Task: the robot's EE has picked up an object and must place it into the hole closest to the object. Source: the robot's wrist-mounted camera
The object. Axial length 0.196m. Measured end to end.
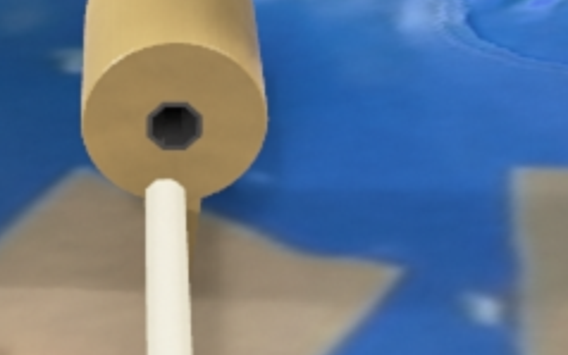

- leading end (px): (165, 190)
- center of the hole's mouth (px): (174, 126)
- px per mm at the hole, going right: 5.9
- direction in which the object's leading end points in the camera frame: [0.00, -0.79, 0.61]
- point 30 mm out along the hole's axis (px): (179, 234)
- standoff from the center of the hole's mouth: 19 mm
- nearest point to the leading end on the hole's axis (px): (177, 192)
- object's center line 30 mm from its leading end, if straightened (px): (169, 312)
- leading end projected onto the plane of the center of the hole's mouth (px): (162, 124)

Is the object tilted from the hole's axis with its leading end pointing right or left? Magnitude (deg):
right, 0.3 degrees

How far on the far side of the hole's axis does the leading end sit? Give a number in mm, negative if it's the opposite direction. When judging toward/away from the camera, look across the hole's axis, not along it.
0

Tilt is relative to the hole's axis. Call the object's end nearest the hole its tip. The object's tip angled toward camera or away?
toward

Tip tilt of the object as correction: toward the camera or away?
As correction, the tip should be tilted 5.6° away from the camera.
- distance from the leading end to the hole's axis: 2 mm
